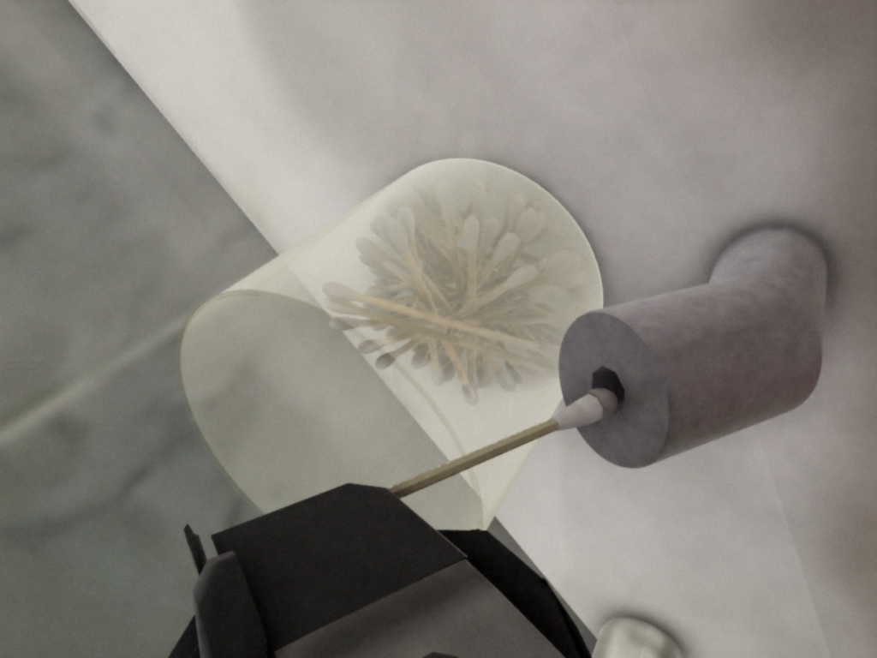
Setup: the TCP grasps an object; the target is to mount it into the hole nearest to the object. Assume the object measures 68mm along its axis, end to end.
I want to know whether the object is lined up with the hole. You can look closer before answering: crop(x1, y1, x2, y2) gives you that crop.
crop(420, 280, 670, 530)
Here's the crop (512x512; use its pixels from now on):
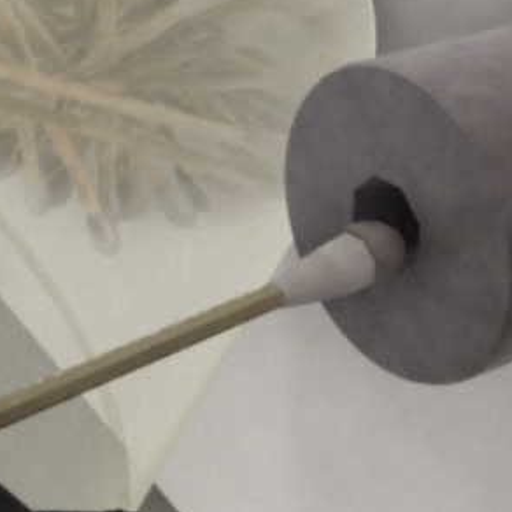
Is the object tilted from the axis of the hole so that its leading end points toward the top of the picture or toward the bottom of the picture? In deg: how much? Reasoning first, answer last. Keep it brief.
Leading end at x=396, y=242
30 mm back along its center line: x=95, y=372
If it were straight, that would be at x=80, y=342
The difference has a component of 32.9 px toward the bottom of the picture
At about 14.0 px/mm, that's 32.9 / 14.0 = 2.4 mm
Its back end leans asin(2.4 / 30) = 5° that way, so its leading end points toward the top of the picture
Answer: 5° up
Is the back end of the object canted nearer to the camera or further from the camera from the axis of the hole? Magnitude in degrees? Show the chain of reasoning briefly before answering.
If it were straight, the object would be seen about 52° from end-on
It's seen about 51° from end-on
Its back end leans 52 - 51 = 1° nearer to the camera, so its leading end points further from the camera
Answer: 1° nearer
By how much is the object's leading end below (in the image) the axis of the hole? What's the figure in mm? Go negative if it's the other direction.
1.7
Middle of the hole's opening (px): x=385, y=225
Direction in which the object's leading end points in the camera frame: [0.85, -0.26, 0.45]
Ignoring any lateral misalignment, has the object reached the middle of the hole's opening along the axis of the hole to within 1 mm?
Yes
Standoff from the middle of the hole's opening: 0.9 mm
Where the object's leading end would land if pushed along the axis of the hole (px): x=404, y=240
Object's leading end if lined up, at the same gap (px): x=377, y=227
